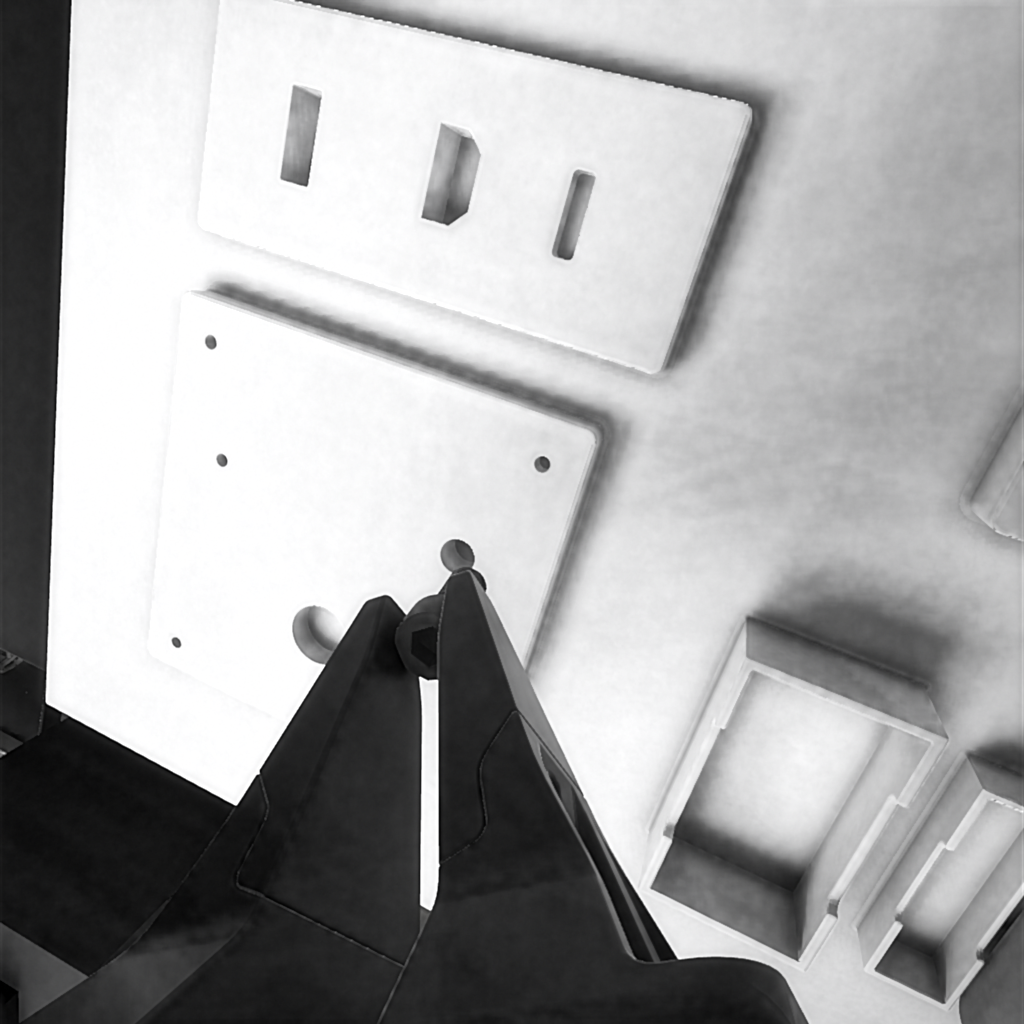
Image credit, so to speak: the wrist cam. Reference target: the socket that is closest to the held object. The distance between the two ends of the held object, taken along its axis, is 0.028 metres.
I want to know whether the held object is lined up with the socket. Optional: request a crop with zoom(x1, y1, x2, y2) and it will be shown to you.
zoom(330, 440, 600, 710)
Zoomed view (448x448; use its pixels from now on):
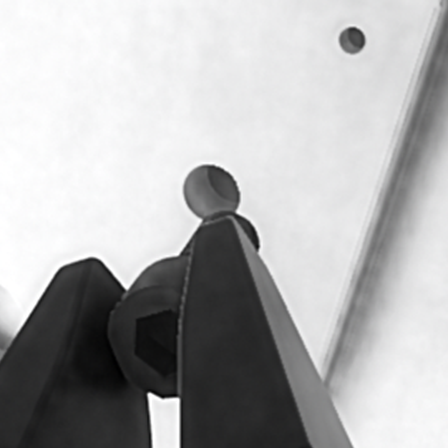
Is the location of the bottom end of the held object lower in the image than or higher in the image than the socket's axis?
higher
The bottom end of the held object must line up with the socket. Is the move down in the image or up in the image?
down
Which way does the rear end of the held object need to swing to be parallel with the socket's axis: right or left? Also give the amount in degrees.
10 degrees left
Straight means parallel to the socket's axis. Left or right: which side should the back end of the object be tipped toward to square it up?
Left
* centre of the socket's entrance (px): (211, 193)
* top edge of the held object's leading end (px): (227, 208)
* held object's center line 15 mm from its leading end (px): (198, 289)
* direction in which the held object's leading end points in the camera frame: [0.15, -0.26, 0.95]
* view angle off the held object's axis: 25 degrees
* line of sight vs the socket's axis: 30 degrees
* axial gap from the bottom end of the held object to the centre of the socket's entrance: 22 mm
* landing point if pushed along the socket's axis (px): (287, 184)
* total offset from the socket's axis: 12 mm
